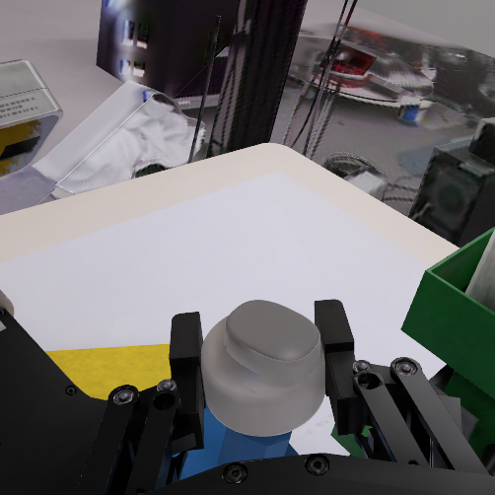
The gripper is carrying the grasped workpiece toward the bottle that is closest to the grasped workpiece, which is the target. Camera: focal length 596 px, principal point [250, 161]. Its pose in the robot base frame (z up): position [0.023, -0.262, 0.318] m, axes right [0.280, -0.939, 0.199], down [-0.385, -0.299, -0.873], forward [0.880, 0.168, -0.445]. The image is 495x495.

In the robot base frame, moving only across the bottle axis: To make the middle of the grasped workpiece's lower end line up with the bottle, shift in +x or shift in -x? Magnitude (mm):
5.8 mm -x
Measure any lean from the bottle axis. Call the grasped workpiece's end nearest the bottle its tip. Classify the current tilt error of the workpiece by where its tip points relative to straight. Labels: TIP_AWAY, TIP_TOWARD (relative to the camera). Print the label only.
TIP_AWAY
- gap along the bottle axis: 5.1 mm
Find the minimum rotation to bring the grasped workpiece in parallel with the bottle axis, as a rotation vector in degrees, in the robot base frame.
[14, 5, 0]
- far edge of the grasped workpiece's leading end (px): [277, 340]
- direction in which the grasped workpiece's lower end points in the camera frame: [0.07, 0.88, 0.47]
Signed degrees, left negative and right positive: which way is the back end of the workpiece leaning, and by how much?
-15°
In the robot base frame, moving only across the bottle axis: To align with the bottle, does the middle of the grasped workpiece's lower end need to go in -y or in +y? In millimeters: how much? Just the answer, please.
2.3 mm -y
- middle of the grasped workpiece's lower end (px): [264, 384]
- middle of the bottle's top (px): [263, 416]
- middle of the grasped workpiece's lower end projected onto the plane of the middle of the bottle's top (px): [261, 397]
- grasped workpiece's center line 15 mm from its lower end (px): [261, 344]
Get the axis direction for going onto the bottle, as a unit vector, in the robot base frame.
[0.00, 0.00, -1.00]
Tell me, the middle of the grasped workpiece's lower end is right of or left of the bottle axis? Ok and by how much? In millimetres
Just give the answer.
2.1 mm left
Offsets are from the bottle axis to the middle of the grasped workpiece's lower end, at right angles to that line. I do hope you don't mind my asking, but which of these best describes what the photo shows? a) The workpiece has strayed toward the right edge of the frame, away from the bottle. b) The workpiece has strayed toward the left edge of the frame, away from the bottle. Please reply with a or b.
b
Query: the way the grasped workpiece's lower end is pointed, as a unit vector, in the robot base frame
[0.09, -0.25, -0.96]
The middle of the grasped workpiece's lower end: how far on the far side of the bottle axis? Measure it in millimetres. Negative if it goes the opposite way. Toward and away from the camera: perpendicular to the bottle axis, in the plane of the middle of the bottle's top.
5.9
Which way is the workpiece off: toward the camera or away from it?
Away from the camera, 5.9 mm.
